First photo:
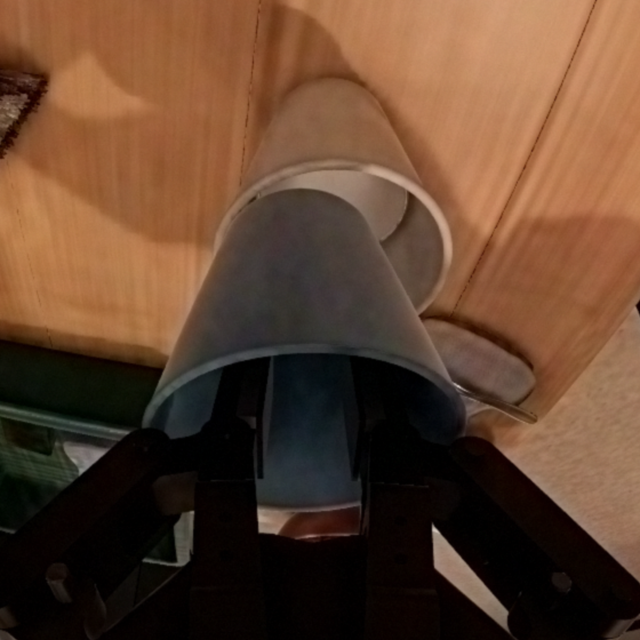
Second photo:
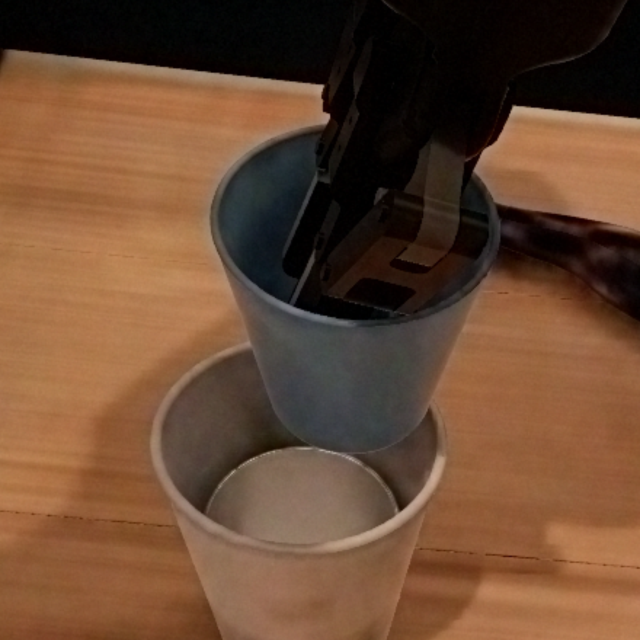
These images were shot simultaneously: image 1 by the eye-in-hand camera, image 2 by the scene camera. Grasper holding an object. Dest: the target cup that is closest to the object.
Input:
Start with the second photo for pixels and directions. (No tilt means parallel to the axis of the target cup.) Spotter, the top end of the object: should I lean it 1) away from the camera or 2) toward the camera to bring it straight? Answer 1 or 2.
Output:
1
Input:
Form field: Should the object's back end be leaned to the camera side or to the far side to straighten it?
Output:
The back end should be leaned 3° to the far side.
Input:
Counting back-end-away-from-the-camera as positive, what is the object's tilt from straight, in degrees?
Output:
-3 degrees
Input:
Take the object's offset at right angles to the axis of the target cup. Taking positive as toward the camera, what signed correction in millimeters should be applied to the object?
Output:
+12.8 mm
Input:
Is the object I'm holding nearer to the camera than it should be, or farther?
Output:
It's farther than it should be.
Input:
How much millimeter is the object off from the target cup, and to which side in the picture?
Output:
15.8 mm to the right
